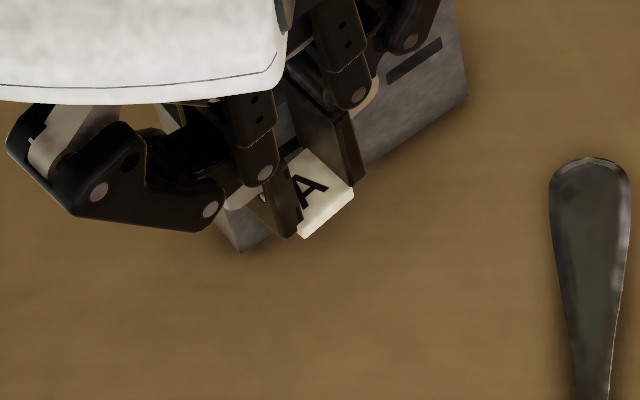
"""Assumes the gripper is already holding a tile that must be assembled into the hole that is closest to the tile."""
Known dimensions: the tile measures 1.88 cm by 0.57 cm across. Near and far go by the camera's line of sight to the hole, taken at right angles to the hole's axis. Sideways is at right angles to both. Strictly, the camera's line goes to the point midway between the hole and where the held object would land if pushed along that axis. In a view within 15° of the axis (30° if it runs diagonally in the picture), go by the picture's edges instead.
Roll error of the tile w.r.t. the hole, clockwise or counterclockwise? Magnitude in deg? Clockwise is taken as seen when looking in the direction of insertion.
0°
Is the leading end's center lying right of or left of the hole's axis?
left
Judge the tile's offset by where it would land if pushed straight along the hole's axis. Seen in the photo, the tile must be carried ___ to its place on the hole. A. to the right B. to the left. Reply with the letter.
A
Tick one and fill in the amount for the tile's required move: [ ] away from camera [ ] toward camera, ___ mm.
Away from camera, 4 mm
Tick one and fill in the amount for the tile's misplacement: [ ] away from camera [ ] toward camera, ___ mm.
Toward camera, 4 mm
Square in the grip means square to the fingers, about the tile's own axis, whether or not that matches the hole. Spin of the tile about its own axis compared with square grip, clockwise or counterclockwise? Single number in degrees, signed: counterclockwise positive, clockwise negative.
0
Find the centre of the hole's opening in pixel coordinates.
(296, 142)
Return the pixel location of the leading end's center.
(283, 172)
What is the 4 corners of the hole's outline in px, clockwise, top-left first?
(265, 156), (322, 117), (326, 128), (269, 167)
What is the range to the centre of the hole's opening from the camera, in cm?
64.2 cm
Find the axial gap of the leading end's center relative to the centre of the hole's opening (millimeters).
7
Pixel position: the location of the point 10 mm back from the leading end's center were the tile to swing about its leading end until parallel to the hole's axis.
(304, 196)
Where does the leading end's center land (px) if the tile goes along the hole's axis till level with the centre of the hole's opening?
(269, 155)
